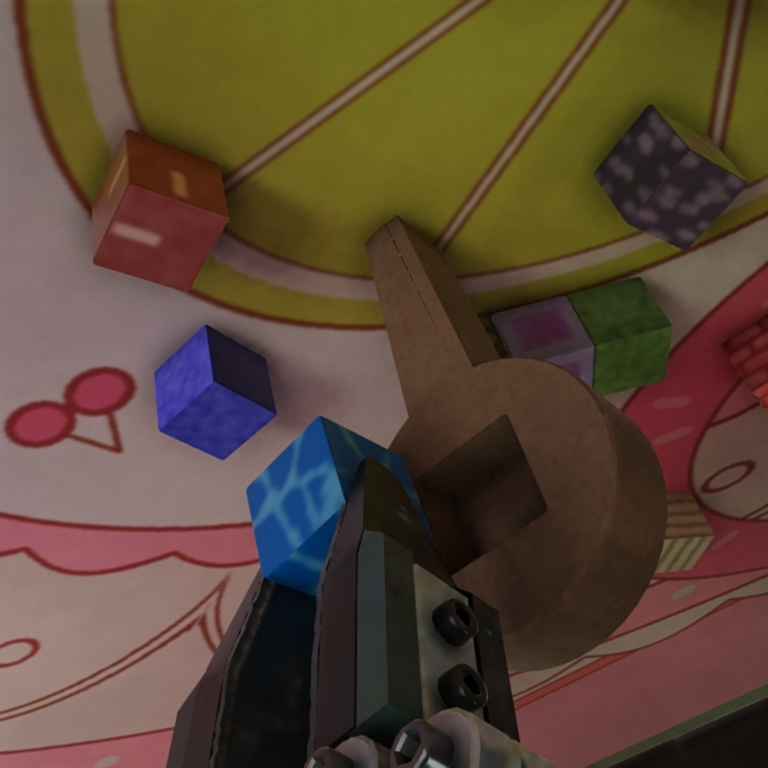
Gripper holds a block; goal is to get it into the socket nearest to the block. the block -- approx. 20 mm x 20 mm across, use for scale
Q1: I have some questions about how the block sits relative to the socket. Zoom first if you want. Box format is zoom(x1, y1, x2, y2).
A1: zoom(190, 310, 640, 760)
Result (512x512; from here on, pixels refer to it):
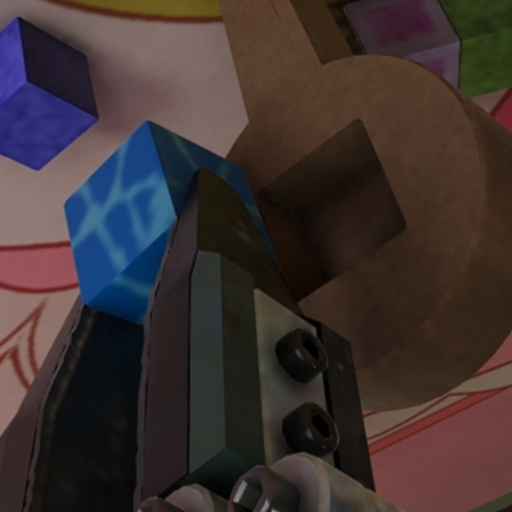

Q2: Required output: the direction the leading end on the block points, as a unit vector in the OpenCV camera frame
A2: [0.70, 0.40, 0.59]

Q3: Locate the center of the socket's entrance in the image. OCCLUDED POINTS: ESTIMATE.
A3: [326, 209]

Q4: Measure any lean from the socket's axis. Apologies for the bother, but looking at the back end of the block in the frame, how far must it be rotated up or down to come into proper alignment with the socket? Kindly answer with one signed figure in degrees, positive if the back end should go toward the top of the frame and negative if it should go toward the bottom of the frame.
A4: +2°

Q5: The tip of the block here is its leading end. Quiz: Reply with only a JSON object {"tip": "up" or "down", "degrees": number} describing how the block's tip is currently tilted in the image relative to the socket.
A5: {"tip": "up", "degrees": 2}

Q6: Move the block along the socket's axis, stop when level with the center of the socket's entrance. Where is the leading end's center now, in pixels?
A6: [251, 270]

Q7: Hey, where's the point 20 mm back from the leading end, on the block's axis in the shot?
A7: [114, 210]

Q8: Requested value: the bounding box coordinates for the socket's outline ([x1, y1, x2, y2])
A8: [256, 115, 408, 306]

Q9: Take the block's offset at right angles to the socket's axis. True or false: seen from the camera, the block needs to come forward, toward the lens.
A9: True

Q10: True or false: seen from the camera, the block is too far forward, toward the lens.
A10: False

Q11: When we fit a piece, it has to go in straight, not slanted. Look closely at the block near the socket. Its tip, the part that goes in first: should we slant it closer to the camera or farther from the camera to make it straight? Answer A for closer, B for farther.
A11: B

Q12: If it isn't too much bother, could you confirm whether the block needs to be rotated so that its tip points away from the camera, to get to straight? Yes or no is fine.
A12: Yes

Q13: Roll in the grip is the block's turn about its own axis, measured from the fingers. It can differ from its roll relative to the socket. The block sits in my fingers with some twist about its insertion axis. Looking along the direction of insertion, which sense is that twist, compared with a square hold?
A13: Counterclockwise

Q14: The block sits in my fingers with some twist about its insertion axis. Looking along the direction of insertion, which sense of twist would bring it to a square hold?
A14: Clockwise

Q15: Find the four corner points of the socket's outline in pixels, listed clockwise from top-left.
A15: [256, 192], [360, 115], [408, 227], [292, 306]

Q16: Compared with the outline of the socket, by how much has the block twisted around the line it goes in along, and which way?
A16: Anticlockwise, 4°.

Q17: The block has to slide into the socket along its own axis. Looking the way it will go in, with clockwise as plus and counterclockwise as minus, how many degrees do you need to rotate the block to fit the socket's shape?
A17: +4°

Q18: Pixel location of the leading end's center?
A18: [216, 254]

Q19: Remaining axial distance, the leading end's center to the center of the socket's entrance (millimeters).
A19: 8.2 mm

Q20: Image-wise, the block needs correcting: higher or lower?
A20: Higher

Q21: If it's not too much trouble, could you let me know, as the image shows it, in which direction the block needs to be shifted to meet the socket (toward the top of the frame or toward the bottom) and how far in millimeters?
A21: Toward the top of the frame, 13.5 mm
